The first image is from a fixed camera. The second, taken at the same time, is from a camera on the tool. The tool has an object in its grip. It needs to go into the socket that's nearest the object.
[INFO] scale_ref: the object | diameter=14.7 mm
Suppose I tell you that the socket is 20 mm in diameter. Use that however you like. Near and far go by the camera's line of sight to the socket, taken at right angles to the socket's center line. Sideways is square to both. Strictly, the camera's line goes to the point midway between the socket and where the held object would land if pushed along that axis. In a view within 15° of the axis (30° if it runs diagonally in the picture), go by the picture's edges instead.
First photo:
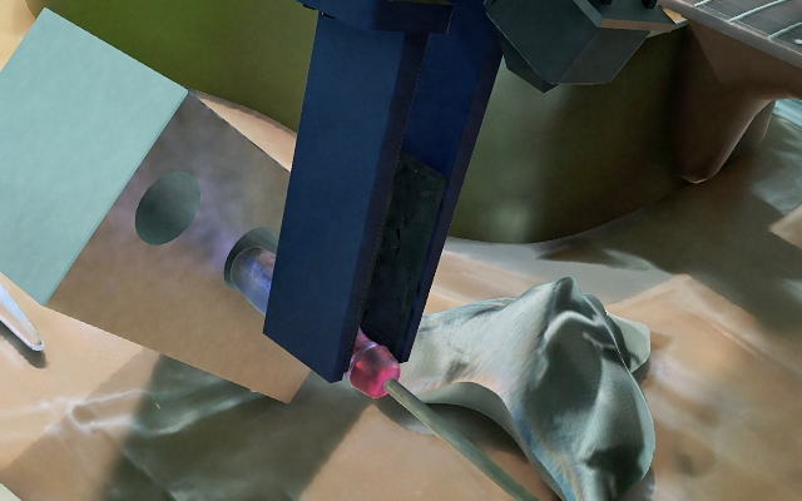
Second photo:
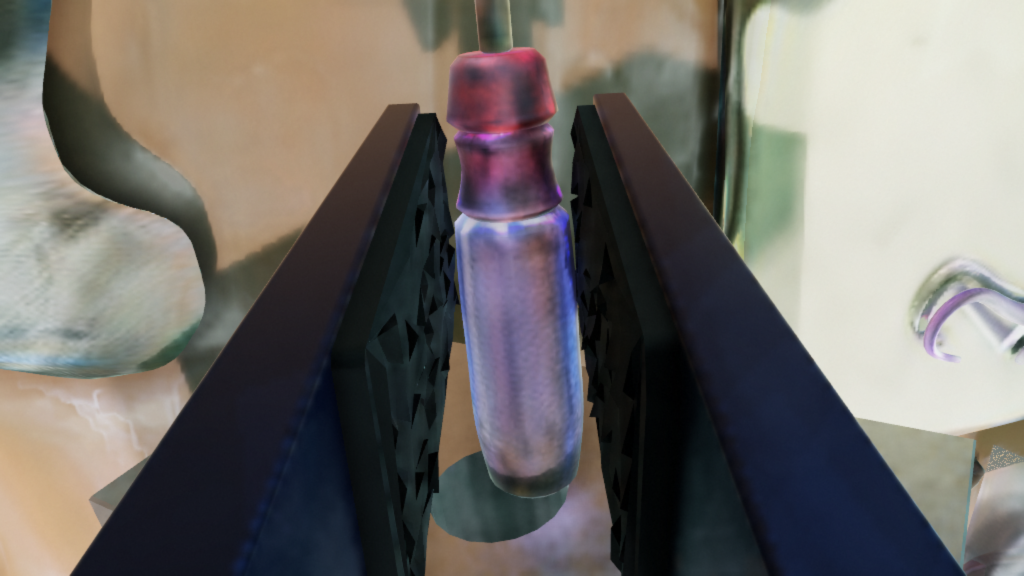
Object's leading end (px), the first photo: (245, 262)
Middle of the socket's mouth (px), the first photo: (251, 259)
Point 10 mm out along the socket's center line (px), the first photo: (275, 275)
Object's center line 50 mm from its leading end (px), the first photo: (368, 366)
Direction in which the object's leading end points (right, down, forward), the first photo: [-0.69, -0.51, 0.51]
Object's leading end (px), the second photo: (534, 476)
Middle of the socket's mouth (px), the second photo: (498, 490)
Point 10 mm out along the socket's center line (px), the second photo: (487, 434)
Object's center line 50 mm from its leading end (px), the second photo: (502, 114)
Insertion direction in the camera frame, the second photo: [0.14, 0.89, 0.43]
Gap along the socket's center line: 3.1 mm
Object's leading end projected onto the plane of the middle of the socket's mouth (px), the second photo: (537, 493)
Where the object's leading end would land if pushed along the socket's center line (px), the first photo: (237, 257)

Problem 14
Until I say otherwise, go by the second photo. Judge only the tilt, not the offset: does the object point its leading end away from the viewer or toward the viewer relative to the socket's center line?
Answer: Toward

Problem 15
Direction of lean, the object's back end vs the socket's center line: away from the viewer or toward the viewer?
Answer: Away

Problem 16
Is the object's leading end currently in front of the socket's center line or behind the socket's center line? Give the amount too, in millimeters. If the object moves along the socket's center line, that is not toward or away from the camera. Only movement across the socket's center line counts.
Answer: In front, 2.1 mm

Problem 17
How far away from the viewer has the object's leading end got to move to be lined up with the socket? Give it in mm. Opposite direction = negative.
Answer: 2.1

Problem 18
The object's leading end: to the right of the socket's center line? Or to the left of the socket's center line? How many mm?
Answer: Right, 5.4 mm

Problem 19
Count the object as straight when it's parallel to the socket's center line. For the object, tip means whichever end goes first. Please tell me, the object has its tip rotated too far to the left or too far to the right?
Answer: Too far to the left.

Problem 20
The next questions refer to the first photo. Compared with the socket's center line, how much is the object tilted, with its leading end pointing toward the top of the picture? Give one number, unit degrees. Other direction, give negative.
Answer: 5
